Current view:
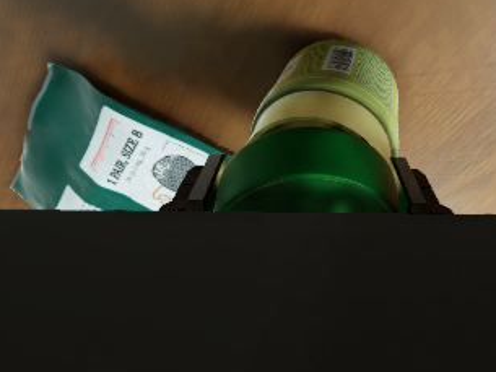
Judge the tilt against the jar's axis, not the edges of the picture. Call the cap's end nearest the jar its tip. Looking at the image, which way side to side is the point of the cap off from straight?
Left
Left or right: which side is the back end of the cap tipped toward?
Right
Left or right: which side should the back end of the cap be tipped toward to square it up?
Left
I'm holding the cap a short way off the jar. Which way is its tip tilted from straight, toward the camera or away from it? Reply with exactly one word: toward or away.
toward
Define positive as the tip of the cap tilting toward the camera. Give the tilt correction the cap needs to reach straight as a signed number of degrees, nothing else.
-3
